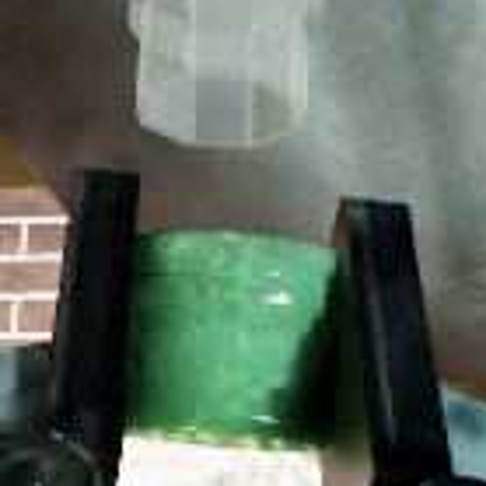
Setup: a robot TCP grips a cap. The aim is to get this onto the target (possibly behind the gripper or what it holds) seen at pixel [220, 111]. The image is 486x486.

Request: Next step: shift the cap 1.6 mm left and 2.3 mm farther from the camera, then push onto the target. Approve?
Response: Not yet. Tilt the cap's tail end 10° closer to the camera, pivoting on its leading end. Then make that move, and guide it straight on.
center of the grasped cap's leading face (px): [230, 254]
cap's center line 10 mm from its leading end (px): [225, 347]
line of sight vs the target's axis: 64°
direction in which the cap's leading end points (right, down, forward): [0.08, -0.94, 0.32]
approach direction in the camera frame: [0.07, -0.87, 0.49]
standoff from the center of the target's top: 18.3 mm
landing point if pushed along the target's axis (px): [234, 103]
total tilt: 10°
